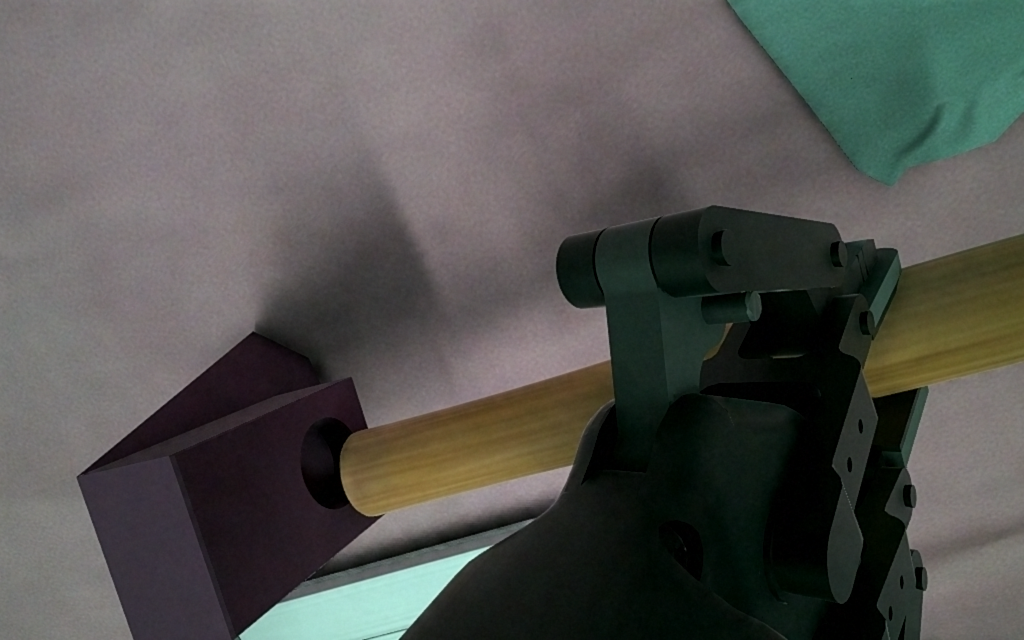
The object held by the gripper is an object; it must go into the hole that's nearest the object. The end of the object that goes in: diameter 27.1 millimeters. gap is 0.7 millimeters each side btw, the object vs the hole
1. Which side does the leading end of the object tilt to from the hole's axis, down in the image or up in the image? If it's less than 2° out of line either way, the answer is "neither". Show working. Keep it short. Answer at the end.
Leading end at (362, 474)
50 mm back along its center line: (504, 436)
If it were straight, that would be at (500, 449)
The difference has a component of 11.6 px up in the image
At about 3.45 px/mm, that's 11.6 / 3.45 = 3.4 mm
Its back end leans asin(3.4 / 50) = 4° that way, so its leading end points down in the image
Answer: Down
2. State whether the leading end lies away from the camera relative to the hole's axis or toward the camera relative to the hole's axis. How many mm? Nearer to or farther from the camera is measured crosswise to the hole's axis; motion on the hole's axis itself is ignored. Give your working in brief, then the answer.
Leading end at (362, 474), hole at (332, 462)
Gap along the axis ≈ 4.3 mm
Pushed straight in, it lands at (351, 476)
Its miss has a component of 16.5 px away from the camera
Scale that way ≈ 2.07 px/mm
Offset = 16.5 / 2.07 = 8.0 mm
Answer: 8.0 mm away
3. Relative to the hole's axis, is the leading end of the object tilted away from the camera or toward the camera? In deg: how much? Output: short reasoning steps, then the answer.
If it were straight, the object would be seen about 52° from end-on
It's seen about 58° from end-on
Its back end leans 58 - 52 = 6° away from the camera, so its leading end points toward the camera
Answer: 6° toward
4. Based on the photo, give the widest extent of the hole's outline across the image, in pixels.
92
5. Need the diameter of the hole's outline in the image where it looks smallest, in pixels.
61
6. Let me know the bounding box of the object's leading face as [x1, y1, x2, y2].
[337, 433, 384, 517]
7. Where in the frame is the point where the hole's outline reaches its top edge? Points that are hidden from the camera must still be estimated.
(326, 417)
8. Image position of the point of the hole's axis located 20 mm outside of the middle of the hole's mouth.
(385, 452)
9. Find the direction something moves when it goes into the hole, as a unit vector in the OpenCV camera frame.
[-0.89, 0.24, 0.39]
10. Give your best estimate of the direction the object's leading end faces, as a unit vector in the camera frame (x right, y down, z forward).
[-0.91, 0.29, 0.28]
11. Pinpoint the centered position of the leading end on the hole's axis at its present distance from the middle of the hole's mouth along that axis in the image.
(343, 460)
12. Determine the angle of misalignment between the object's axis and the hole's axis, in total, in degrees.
7
